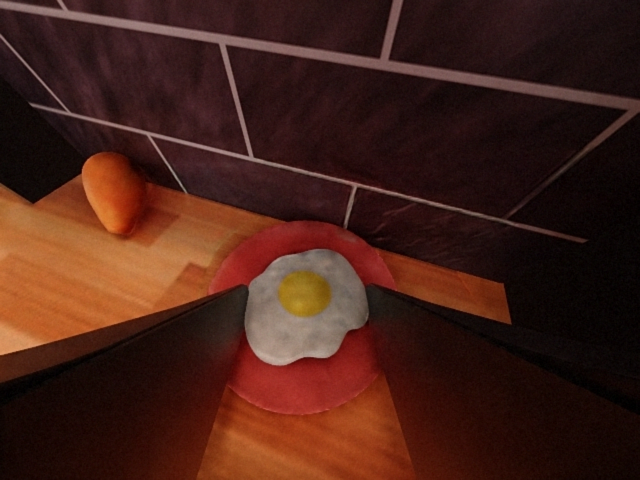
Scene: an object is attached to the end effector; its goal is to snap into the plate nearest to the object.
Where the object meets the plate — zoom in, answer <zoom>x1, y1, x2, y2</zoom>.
<zoom>80, 110, 450, 480</zoom>
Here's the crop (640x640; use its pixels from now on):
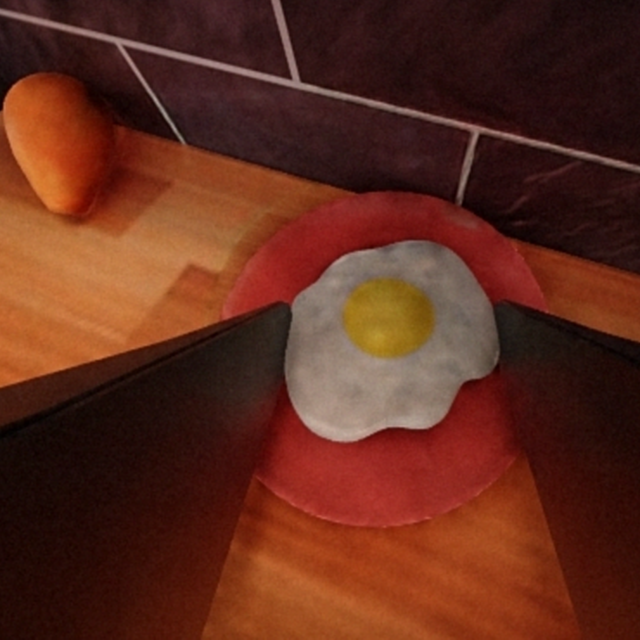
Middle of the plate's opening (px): [391, 318]
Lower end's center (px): [390, 326]
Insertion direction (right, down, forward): [-0.04, 0.56, 0.83]
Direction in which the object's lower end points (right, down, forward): [-0.04, 0.67, 0.74]
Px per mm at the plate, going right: 3.4
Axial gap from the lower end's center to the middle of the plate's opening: 4.6 mm
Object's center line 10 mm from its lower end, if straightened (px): [390, 313]
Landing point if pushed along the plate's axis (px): [391, 331]
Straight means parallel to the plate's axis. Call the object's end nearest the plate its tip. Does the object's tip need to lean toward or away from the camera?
It needs to lean away from the camera.
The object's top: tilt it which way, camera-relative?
Toward the camera.
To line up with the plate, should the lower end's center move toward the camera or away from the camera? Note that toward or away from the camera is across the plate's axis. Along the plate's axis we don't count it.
Away
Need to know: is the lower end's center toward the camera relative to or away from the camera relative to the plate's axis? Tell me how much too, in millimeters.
Toward, 4.0 mm
